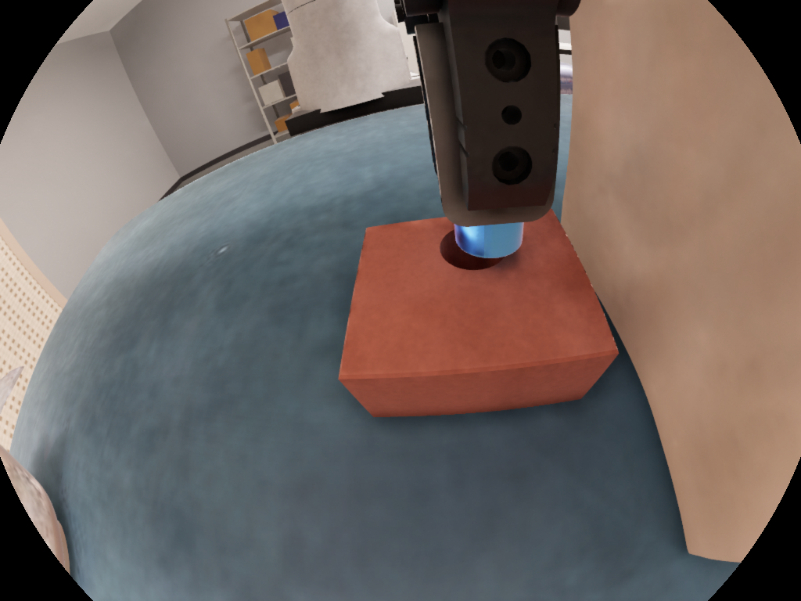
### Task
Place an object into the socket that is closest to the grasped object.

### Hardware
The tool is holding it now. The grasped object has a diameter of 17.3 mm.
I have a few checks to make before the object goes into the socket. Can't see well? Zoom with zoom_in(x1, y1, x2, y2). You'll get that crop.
zoom_in(400, 200, 580, 380)
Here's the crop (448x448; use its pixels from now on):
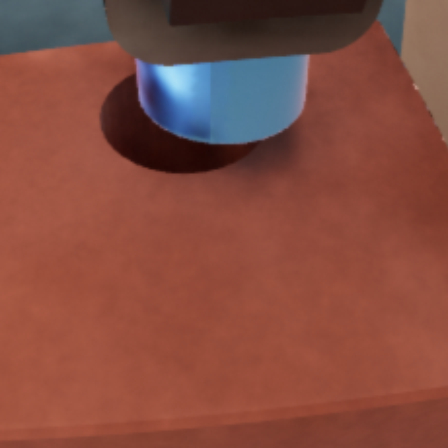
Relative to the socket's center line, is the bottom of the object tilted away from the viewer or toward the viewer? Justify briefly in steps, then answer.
Bottom at (221, 94)
10 mm back along its center line: (221, 9)
If it were straight, that would be at (221, 14)
The difference has a component of 5.2 px away from the viewer
At about 5.7 px/mm, that's 5.2 / 5.7 = 0.9 mm
Its tail end leans asin(0.9 / 10) = 5° that way, so its bottom points toward the viewer
Answer: Toward
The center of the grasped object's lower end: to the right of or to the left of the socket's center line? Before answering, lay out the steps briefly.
Bottom at (221, 94), socket at (184, 112)
Gap along the axis ≈ 3.6 mm
Pushed straight in, it lands at (221, 120)
Its miss has a component of 37.6 px to the right
Scale that way ≈ 9.24 px/mm
Offset = 37.6 / 9.24 = 4.1 mm
Answer: Right
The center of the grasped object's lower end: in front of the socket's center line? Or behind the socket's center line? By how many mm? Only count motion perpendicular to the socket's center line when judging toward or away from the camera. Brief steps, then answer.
Bottom at (221, 94), socket at (184, 112)
Gap along the axis ≈ 3.6 mm
Pushed straight in, it lands at (221, 120)
Its miss has a component of 7.8 px toward the viewer
Scale that way ≈ 6.12 px/mm
Offset = 7.8 / 6.12 = 1.3 mm
Answer: In front, 1.3 mm
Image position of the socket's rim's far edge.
(184, 61)
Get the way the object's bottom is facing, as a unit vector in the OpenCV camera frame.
[0.18, 0.69, 0.70]
